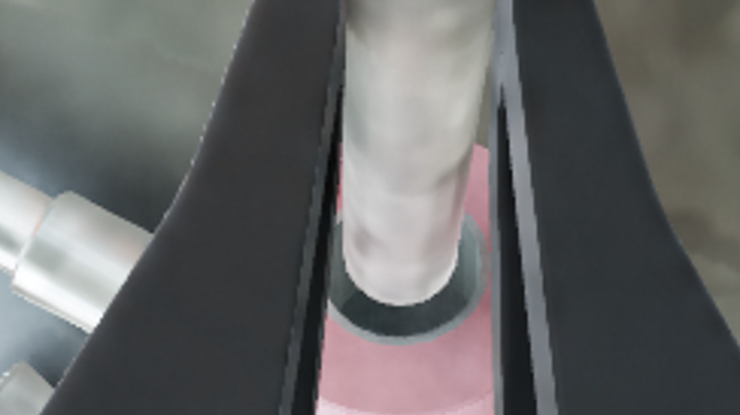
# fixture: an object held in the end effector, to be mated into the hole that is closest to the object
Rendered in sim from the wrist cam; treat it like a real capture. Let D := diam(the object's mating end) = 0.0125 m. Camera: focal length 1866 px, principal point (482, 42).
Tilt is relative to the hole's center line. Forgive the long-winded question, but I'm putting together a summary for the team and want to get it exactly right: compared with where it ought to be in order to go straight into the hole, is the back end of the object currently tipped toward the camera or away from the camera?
Toward

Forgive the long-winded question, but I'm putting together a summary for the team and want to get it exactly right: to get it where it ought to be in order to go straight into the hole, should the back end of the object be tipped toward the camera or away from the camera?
Away

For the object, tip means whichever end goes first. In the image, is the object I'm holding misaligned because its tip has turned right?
No
